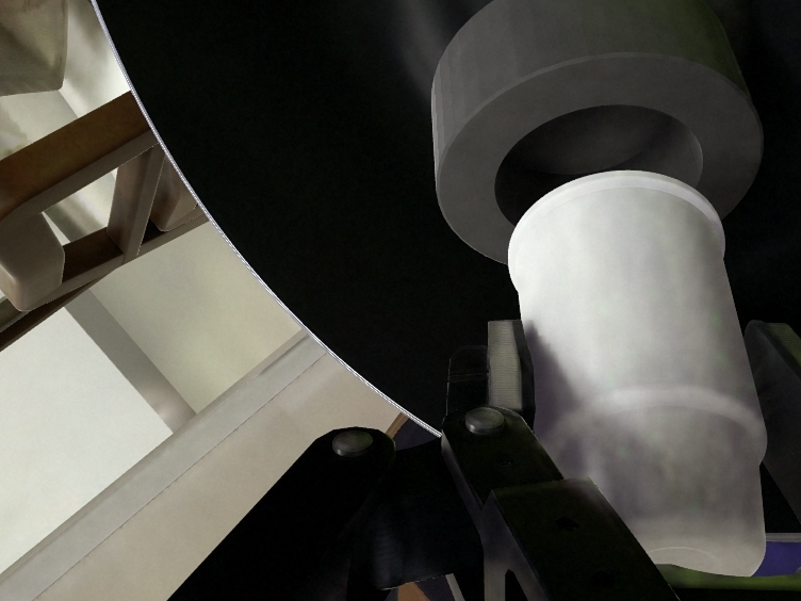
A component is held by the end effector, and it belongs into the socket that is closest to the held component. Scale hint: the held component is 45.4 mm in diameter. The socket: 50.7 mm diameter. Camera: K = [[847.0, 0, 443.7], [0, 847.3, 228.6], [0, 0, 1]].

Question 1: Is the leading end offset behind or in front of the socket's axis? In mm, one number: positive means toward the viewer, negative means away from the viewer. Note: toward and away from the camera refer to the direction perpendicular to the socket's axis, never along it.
10
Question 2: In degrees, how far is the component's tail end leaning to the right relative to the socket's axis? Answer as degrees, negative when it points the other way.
-1
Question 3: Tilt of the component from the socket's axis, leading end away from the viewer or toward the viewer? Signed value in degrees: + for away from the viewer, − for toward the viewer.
10
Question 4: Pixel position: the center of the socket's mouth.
(597, 181)
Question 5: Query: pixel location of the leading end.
(614, 252)
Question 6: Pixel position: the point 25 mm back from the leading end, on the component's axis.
(630, 342)
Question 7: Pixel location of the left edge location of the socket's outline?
(497, 203)
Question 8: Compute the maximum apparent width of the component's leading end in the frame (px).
216
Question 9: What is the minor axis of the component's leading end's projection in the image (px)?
151
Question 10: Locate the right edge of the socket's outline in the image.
(703, 158)
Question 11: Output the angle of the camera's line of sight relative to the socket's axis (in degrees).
50
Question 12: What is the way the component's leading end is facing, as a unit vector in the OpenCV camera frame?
[0.02, -0.68, 0.74]
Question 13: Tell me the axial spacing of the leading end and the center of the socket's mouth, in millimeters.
29
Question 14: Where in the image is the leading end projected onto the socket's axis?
(618, 278)
